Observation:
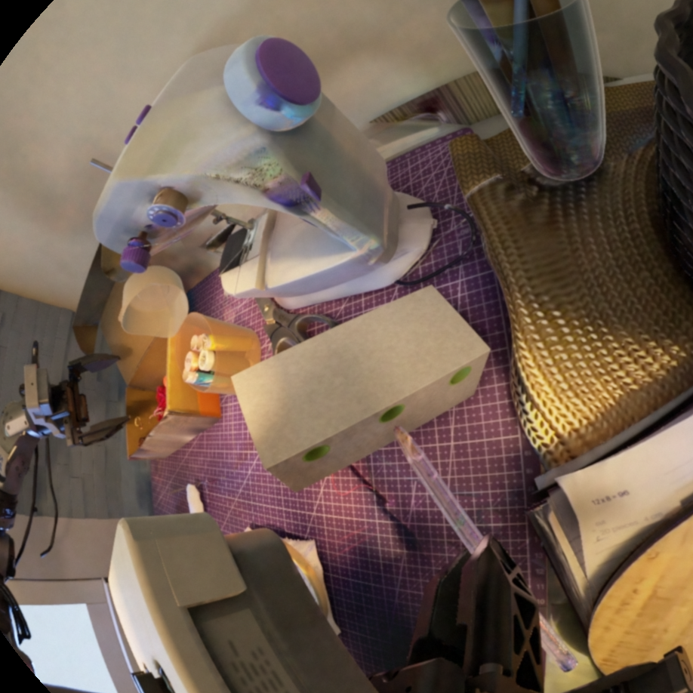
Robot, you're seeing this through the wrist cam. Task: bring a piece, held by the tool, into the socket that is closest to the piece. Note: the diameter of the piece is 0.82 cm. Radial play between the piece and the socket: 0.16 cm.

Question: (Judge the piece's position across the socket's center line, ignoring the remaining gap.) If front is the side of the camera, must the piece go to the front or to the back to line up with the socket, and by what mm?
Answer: To the front, 9.8 mm.
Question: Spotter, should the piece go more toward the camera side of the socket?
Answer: Yes
